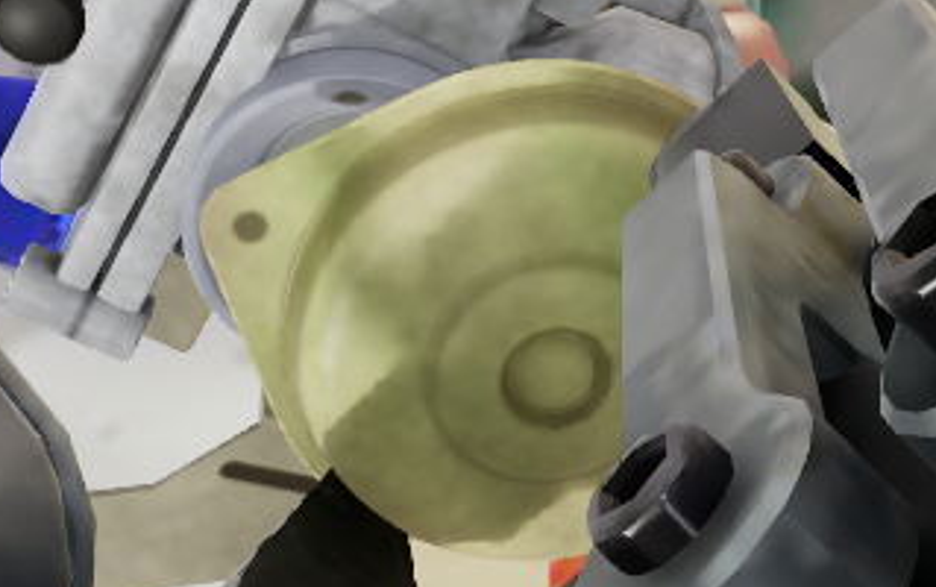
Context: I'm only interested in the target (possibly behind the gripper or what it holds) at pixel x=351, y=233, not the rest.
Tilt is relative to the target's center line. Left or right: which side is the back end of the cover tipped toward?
Right
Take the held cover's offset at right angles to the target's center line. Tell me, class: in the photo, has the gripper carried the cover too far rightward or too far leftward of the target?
It has carried it too far rightward.
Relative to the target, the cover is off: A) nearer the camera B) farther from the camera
B
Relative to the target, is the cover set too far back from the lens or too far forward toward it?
Too far back from the lens, 2 mm.
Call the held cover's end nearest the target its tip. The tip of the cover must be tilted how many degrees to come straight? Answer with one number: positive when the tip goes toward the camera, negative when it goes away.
+2.1°
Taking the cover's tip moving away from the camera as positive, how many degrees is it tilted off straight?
2.1°
